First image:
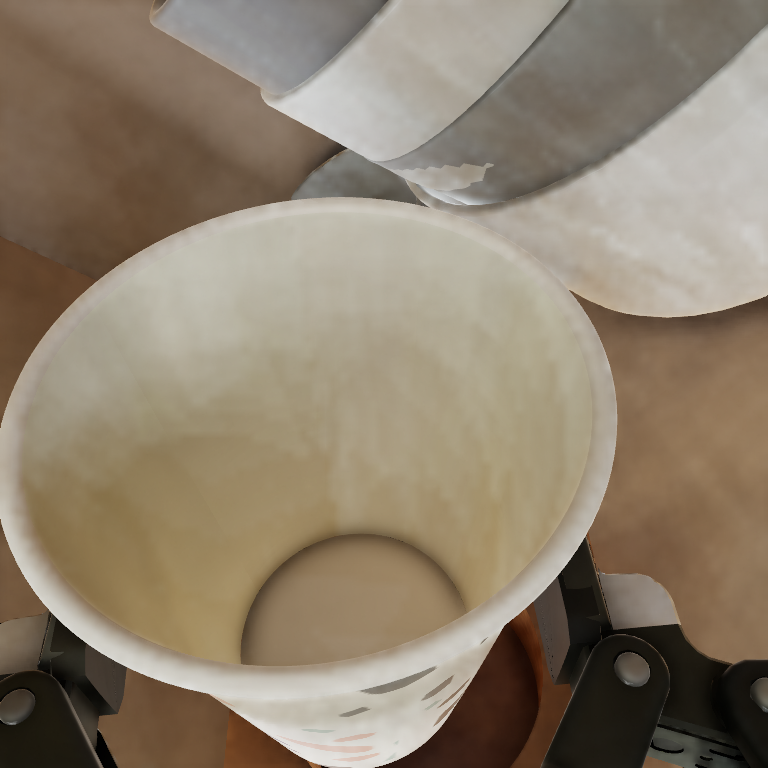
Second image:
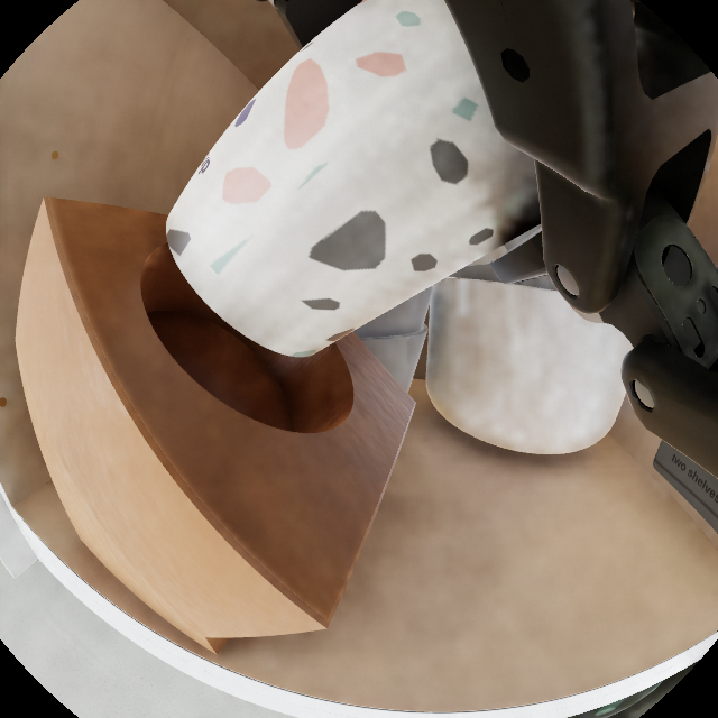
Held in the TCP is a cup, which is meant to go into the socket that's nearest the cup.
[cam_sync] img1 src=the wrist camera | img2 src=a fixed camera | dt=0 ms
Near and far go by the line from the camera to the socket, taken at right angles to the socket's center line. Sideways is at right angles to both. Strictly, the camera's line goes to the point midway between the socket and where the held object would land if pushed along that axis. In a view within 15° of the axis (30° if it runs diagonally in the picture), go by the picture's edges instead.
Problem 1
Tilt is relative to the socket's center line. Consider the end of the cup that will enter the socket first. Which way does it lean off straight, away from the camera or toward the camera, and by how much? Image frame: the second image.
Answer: Away from the camera, 2°
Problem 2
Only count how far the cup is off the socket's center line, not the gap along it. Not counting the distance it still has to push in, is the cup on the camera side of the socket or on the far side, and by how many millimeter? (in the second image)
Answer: On the far side, 9 mm.
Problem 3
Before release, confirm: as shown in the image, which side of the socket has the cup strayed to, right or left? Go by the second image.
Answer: Left
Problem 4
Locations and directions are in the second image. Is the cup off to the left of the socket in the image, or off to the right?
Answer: It's off to the left.
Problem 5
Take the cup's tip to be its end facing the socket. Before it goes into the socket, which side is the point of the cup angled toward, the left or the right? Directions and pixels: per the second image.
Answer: It's angled toward the left.
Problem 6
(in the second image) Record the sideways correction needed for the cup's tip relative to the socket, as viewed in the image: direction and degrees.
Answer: Right, 6°
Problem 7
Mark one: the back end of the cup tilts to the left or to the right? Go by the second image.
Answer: right
